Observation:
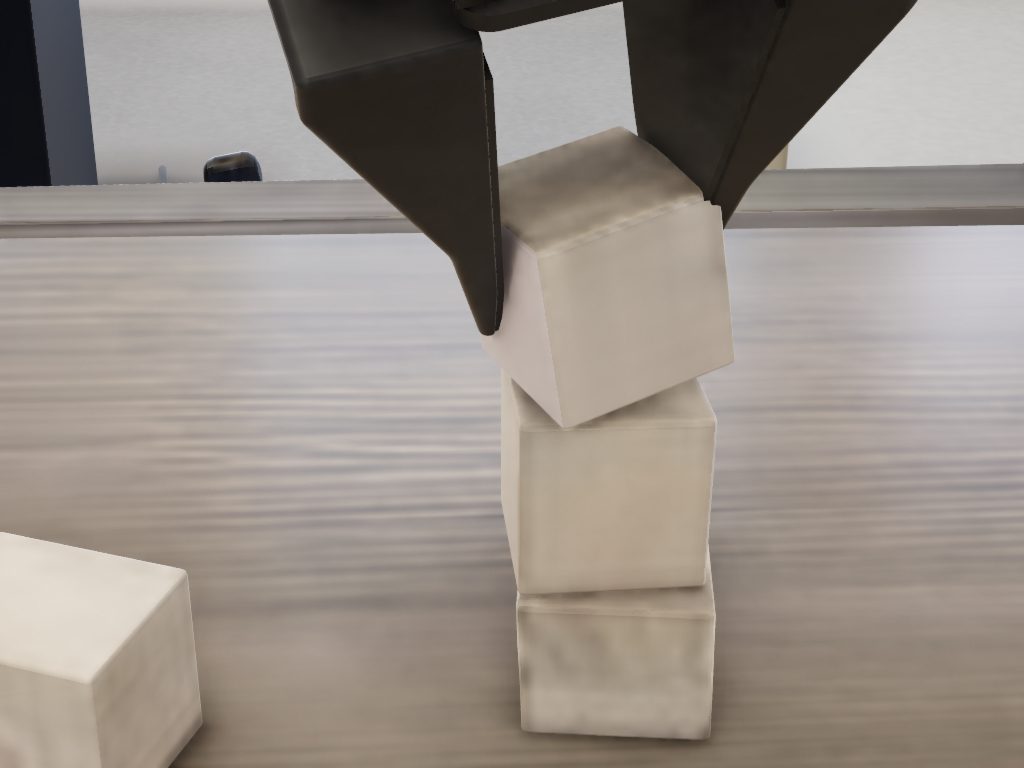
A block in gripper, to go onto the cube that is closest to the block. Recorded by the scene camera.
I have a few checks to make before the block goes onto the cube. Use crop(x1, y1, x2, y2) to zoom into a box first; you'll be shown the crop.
crop(470, 140, 860, 530)
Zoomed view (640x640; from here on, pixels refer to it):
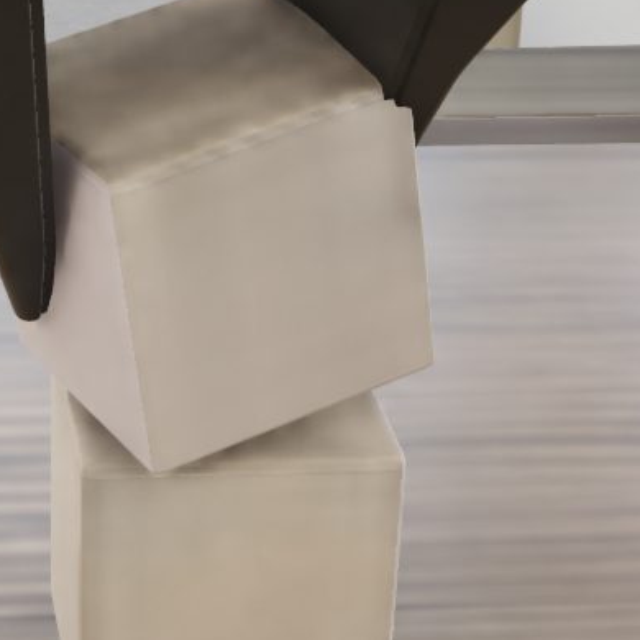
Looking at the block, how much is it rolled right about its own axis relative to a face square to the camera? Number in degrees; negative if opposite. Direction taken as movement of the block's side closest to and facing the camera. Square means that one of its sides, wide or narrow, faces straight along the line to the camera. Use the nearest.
24
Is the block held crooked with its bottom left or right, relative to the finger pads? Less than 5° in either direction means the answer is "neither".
neither
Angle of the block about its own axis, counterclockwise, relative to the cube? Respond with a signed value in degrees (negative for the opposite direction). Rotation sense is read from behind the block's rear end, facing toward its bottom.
20
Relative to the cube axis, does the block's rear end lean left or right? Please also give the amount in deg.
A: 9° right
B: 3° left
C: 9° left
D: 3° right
C
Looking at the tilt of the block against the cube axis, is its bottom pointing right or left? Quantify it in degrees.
Right, 9°
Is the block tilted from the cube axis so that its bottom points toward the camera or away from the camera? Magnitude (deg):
Away, 5°
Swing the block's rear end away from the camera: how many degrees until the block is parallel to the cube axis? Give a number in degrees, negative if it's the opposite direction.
5
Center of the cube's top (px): (222, 388)
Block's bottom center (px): (223, 353)
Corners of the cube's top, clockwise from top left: (50, 324), (349, 315), (409, 457), (79, 469)
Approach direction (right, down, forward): [-0.01, 0.89, 0.46]
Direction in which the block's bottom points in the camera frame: [0.14, 0.84, 0.52]
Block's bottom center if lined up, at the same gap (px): (223, 350)
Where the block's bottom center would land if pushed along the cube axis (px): (221, 390)
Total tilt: 10°
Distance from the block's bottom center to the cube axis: 0.5 mm
